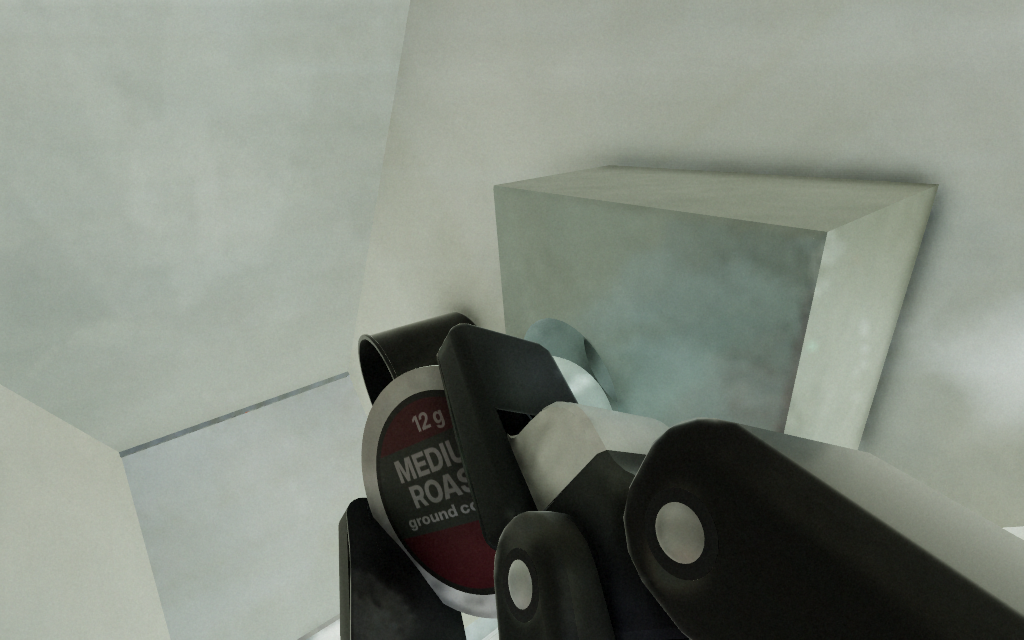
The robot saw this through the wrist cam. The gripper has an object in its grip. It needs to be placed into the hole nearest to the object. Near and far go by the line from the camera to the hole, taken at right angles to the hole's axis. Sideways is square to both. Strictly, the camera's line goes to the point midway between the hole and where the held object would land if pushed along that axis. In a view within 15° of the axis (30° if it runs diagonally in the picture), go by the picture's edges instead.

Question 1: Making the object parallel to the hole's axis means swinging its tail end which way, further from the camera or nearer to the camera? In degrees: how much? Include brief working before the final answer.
If it were straight, the object would be seen about 60° from end-on
It's seen about 32° from end-on
Its tail end leans 60 - 32 = 28° nearer to the camera, so its leading end points further from the camera
Answer: 28° further

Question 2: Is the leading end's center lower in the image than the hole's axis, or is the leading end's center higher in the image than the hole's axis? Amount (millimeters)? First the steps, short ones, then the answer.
Leading end at (552, 418), hole at (564, 386)
Gap along the axis ≈ 8.8 mm
Pushed straight in, it lands at (576, 406)
Its miss has a component of 23.1 px toward the bottom of the picture
Scale that way ≈ 3.57 px/mm
Offset = 23.1 / 3.57 = 6.5 mm
Answer: 6.5 mm lower
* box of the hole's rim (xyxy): [521, 318, 618, 453]
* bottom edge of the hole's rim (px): (599, 454)
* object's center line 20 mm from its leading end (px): (515, 445)
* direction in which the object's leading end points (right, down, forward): [0.51, -0.13, 0.85]
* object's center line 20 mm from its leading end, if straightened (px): (492, 451)
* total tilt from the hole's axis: 28°
